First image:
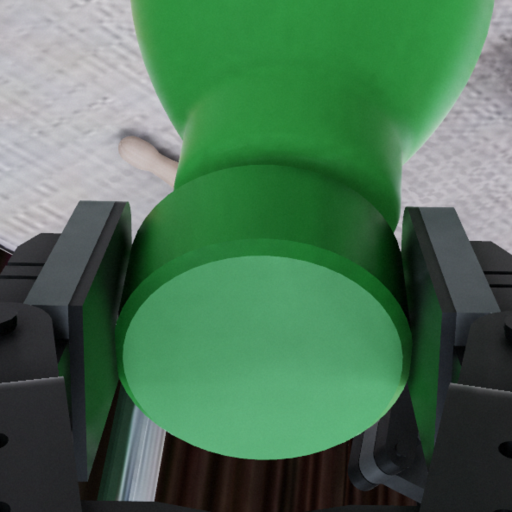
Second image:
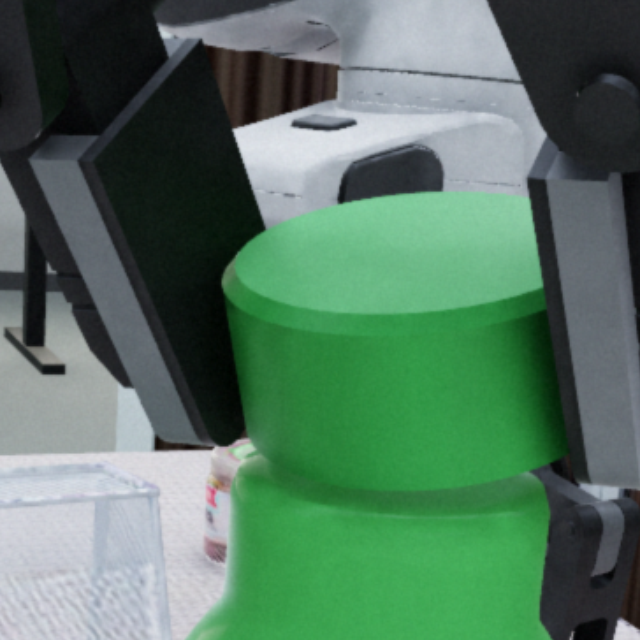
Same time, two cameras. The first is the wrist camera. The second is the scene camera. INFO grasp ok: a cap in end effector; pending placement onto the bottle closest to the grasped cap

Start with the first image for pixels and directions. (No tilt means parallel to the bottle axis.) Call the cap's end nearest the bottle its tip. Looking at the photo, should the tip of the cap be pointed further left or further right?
It should be pointed further right.

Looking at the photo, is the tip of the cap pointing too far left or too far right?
It's pointing too far left.

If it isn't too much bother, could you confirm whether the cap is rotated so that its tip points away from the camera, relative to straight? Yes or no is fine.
Yes

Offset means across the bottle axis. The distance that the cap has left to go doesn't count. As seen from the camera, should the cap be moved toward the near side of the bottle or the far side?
near

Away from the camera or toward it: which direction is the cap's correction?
Toward the camera.

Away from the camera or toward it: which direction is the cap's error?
Away from the camera.

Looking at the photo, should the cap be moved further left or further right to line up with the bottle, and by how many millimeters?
Further right, 1.7 mm

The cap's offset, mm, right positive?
-1.7 mm
